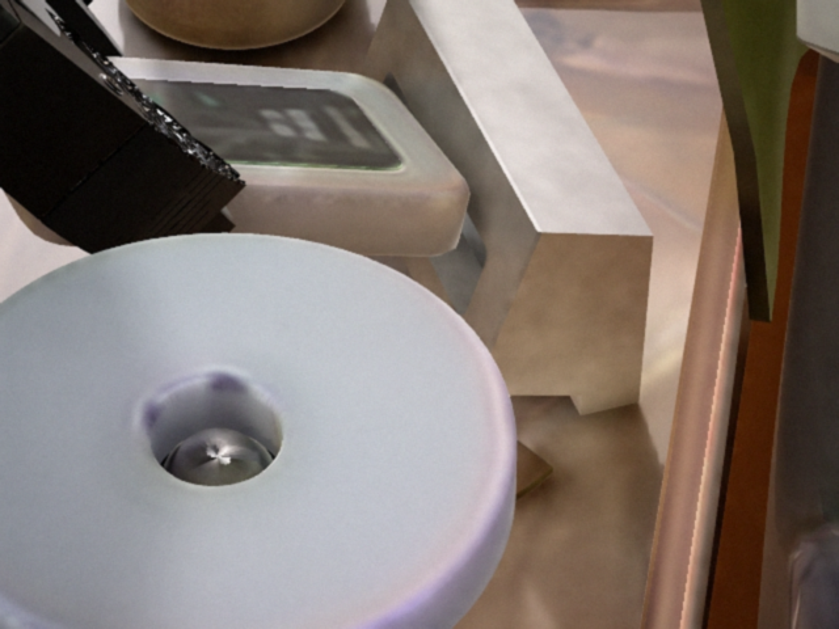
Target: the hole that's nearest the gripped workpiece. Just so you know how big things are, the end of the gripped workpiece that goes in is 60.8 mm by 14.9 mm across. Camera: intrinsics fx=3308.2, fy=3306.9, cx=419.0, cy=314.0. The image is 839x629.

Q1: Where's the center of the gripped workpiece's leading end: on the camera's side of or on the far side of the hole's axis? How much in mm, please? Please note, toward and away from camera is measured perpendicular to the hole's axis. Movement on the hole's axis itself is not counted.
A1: 0.9 mm to the camera's side
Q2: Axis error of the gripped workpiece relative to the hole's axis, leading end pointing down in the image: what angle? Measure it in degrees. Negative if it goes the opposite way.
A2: 0.3
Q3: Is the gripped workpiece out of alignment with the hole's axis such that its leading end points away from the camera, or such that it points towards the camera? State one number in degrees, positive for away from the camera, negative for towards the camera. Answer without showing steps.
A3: -0.3
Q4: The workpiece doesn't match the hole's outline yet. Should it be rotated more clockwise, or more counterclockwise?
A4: It should be rotated more clockwise.
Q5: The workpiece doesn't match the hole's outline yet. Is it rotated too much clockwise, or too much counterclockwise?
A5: It's rotated too much counterclockwise.
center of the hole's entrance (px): (424, 191)
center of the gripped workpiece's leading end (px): (425, 162)
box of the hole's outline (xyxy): [364, 67, 489, 322]
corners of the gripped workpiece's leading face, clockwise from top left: (389, 81), (479, 188), (462, 247), (374, 139)
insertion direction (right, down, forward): [0.89, 0.02, 0.45]
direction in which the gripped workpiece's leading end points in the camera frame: [0.90, 0.02, 0.44]
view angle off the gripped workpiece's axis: 63.6 degrees
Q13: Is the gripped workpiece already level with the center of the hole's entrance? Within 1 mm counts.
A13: yes
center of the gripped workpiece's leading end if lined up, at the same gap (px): (422, 191)
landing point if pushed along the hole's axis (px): (427, 162)
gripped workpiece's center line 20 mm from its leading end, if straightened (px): (341, 159)
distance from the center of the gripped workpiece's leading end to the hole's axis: 6.4 mm
